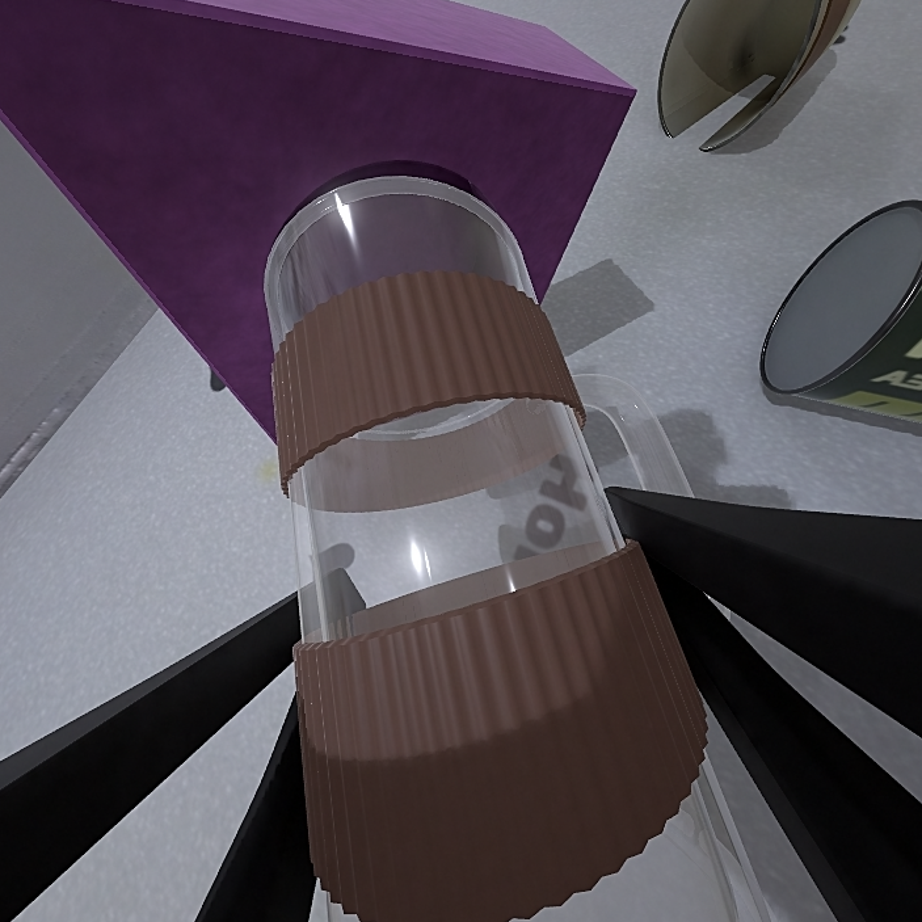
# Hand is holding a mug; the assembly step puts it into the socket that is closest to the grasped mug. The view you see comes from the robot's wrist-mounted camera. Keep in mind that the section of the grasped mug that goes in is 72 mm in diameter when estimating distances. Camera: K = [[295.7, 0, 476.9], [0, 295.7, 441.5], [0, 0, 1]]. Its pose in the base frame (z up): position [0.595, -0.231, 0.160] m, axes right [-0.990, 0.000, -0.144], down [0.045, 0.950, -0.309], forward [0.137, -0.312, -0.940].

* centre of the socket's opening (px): (407, 310)
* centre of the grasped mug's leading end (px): (410, 317)
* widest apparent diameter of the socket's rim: 253 px
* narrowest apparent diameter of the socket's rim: 220 px
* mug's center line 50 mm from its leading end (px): (448, 472)
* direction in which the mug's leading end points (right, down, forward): [-0.26, -0.90, 0.34]
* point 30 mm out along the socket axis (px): (443, 380)
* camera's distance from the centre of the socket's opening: 10.9 cm
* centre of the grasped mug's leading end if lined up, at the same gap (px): (416, 329)
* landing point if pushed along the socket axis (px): (400, 298)
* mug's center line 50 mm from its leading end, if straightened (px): (484, 458)

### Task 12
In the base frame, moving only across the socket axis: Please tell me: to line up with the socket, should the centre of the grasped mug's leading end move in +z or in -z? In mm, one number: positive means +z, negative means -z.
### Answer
-5

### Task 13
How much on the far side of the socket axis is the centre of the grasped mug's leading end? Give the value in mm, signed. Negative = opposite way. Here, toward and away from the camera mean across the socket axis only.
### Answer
-5

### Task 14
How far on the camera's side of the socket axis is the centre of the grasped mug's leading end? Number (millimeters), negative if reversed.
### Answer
5

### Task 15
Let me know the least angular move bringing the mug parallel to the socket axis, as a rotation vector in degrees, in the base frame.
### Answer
[0, 0, 11]

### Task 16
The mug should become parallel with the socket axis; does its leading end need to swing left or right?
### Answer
left

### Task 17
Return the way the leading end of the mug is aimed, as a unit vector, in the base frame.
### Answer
[0.27, -0.96, -0.01]
